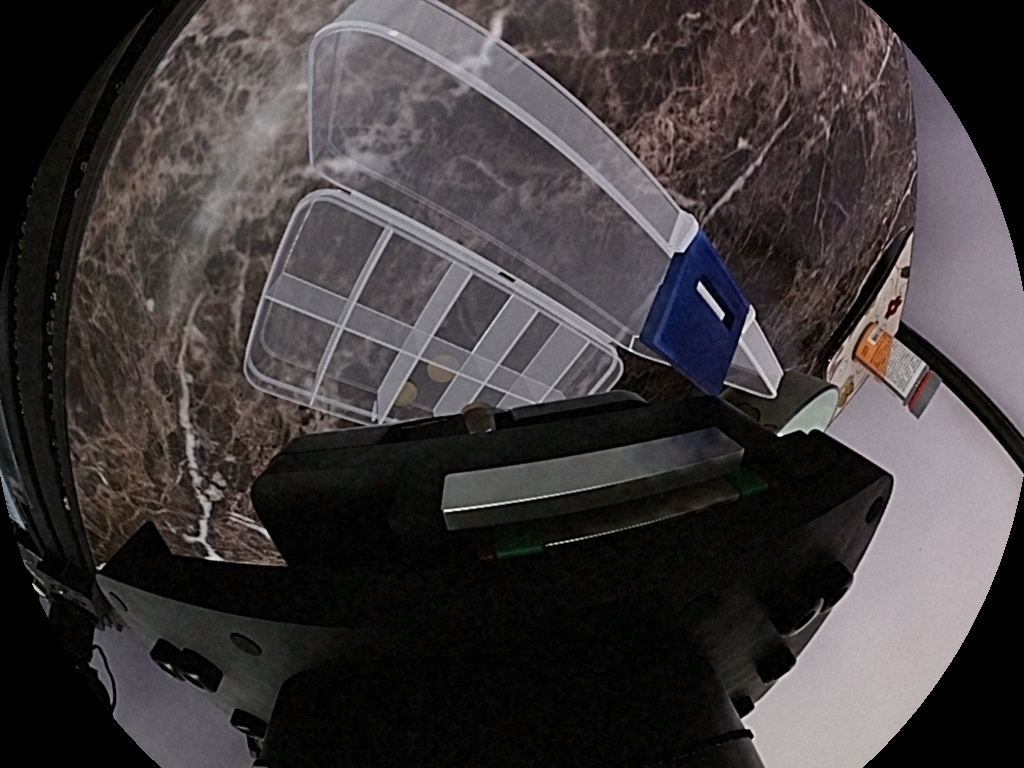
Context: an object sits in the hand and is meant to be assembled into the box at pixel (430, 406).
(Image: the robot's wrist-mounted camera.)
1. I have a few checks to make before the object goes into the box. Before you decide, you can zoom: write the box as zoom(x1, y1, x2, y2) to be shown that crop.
zoom(330, 260, 640, 570)
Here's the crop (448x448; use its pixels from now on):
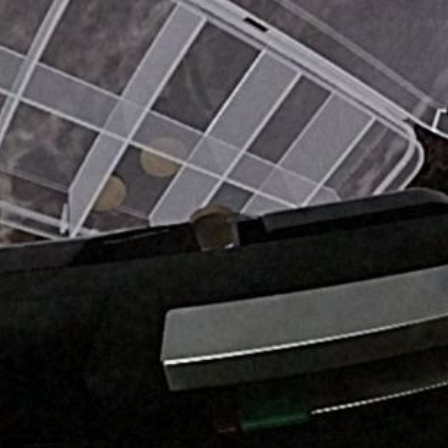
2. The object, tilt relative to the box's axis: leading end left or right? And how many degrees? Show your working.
Leading end at [213, 219]
10 mm back along its center line: [216, 249]
If it were straight, that would be at [223, 248]
The difference has a component of 7.7 px left
At about 4.46 px/mm, that's 7.7 / 4.46 = 1.7 mm
Its back end leans asin(1.7 / 10) = 10° that way, so its leading end points right
Answer: Right, 10°
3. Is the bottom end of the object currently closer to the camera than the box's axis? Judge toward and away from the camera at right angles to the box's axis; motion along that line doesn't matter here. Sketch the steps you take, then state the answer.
Leading end at [213, 219], box at [145, 211]
Gap along the axis ≈ 3.5 mm
Pushed straight in, it lands at [209, 209]
Its miss has a component of 16.6 px farther from the camera
Scale that way ≈ 3.15 px/mm
Offset = 16.6 / 3.15 = 5.3 mm
Answer: No
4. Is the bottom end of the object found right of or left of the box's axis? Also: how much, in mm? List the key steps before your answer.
Leading end at [213, 219], box at [145, 211]
Gap along the axis ≈ 3.5 mm
Pushed straight in, it lands at [209, 209]
Its miss has a component of 62.8 px right
Scale that way ≈ 4.19 px/mm
Offset = 62.8 / 4.19 = 15.0 mm
Answer: Right, 15.0 mm
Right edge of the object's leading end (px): [237, 215]
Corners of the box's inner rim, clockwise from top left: [128, 143], [221, 179], [159, 265], [72, 241]
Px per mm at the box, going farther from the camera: 3.3
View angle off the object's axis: 44°
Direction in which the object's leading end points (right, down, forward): [-0.14, -0.63, 0.77]
